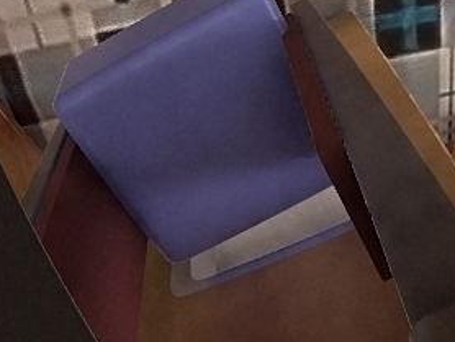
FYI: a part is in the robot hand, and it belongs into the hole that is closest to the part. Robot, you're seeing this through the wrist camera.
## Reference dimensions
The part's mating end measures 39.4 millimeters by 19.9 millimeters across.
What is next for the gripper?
Twist the part 7° clockwise, as seen from its rear end. Shift the part 5.2 mm to the right. Then slide it straight in.

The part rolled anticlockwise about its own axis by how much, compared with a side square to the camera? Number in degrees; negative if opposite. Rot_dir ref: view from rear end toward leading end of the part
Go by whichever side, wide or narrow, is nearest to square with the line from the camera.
-7

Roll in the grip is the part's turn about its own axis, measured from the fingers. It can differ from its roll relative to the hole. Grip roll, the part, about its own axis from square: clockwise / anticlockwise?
anticlockwise
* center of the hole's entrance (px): [287, 199]
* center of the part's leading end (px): [255, 197]
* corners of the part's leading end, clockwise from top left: [167, 212], [327, 128], [359, 176], [173, 271]
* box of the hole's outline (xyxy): [190, 121, 408, 283]
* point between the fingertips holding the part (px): [208, 117]
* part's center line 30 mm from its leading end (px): [180, 74]
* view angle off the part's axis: 55°
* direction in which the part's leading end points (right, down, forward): [0.44, 0.78, 0.45]
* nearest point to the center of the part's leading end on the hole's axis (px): [278, 184]
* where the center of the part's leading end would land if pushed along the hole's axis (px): [265, 212]
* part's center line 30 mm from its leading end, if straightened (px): [179, 76]
